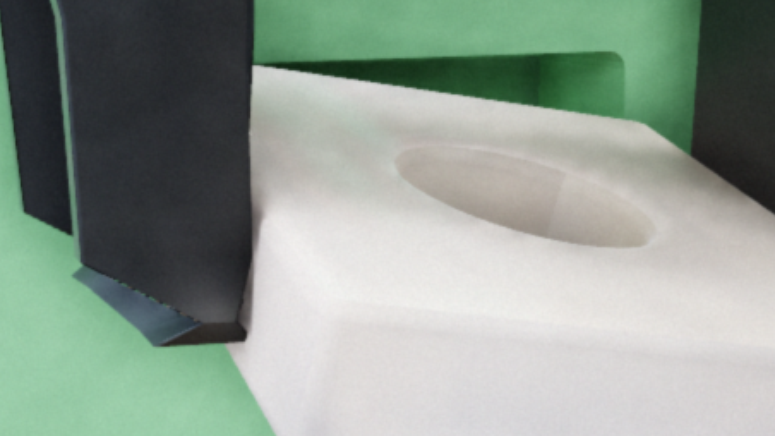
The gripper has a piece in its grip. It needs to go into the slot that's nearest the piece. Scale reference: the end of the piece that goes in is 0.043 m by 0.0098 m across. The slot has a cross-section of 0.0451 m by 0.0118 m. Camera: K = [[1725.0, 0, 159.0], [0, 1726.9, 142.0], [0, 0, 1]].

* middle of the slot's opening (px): [371, 132]
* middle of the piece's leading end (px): [390, 141]
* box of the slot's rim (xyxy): [97, 50, 625, 218]
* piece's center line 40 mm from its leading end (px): [632, 379]
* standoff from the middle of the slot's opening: 4.4 mm
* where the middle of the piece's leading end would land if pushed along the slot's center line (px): [371, 136]
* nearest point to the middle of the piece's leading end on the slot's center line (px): [390, 137]

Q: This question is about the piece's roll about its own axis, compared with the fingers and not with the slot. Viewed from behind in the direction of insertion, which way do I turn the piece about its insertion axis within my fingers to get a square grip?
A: Anticlockwise

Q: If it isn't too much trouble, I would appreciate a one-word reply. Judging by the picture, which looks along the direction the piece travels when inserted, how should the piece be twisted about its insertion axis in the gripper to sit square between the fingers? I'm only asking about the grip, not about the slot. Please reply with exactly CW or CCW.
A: CCW

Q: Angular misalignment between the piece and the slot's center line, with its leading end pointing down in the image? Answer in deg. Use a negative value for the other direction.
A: -13.5

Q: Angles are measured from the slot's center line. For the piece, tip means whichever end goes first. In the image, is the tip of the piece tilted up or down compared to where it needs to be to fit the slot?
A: up

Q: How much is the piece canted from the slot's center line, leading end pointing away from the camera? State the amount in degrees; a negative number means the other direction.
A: -4.3

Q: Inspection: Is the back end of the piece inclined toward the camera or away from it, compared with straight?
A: The back end is inclined 4.3° away from the camera.

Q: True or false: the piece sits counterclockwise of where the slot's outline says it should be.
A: False.
